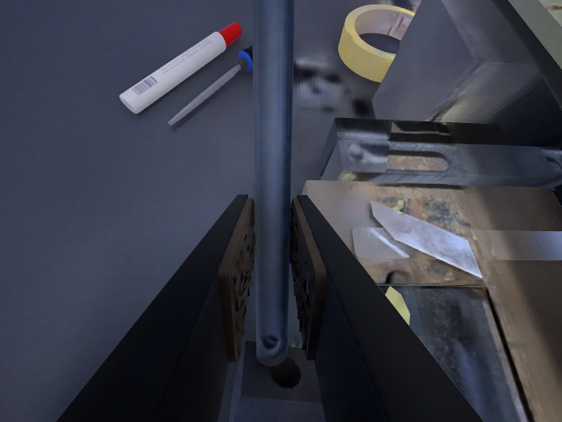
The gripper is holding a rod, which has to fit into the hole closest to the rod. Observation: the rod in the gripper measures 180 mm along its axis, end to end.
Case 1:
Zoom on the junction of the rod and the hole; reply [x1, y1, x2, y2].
[180, 252, 350, 422]
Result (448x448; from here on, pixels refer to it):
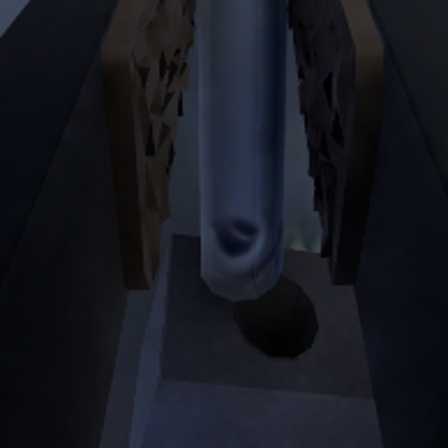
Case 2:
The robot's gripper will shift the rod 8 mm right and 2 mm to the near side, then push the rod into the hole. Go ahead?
No. Tilt the rod's tail end 13 degrees right and 5 degrees to the far side, pivoting on its leading end. Then make that move, and guide it straight in.
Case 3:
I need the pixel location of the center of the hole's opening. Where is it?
(274, 311)
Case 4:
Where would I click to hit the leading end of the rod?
(241, 262)
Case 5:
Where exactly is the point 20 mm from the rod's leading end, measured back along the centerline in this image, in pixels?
(241, 157)
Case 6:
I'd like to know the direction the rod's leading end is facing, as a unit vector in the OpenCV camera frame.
[-0.01, 0.98, 0.18]
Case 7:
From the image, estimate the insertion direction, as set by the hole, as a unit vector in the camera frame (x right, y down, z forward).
[-0.25, 0.96, 0.15]
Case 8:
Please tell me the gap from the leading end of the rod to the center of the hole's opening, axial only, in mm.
4
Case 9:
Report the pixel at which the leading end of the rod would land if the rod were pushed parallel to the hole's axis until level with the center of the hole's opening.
(236, 280)
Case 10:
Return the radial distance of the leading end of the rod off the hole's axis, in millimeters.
8
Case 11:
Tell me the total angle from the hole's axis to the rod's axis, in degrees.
14
